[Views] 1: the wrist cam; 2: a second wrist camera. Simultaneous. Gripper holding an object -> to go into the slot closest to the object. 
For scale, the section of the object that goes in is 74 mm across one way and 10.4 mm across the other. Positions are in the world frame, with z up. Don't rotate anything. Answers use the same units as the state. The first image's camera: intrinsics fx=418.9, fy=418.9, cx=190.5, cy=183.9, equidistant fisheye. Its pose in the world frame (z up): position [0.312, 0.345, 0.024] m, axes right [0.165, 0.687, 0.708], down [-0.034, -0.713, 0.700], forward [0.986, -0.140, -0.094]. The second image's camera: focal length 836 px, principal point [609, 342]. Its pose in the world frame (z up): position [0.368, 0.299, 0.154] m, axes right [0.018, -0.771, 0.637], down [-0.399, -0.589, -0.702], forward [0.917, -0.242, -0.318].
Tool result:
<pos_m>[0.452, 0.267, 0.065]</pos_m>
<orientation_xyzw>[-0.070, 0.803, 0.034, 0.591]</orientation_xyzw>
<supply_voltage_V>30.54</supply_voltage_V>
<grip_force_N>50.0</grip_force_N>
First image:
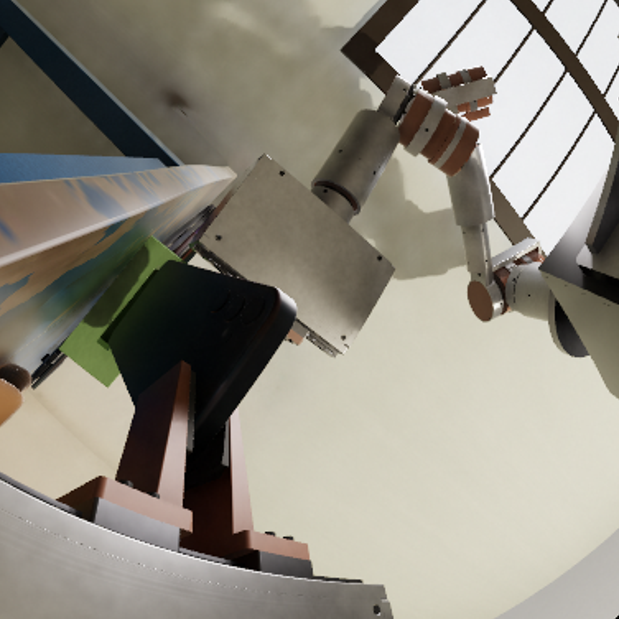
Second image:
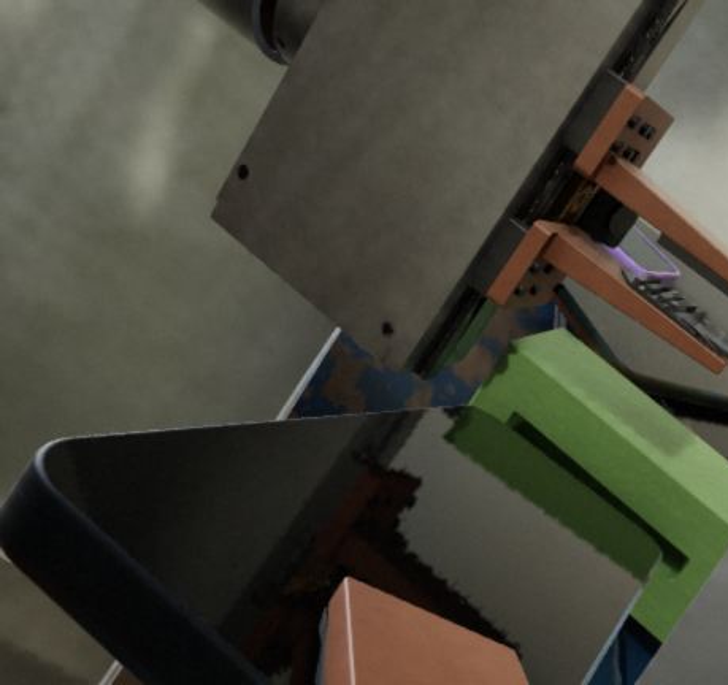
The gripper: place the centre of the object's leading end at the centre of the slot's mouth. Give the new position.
[0.462, 0.254, 0.063]
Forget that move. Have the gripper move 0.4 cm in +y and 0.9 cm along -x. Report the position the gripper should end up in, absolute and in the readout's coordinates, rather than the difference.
[0.443, 0.271, 0.065]
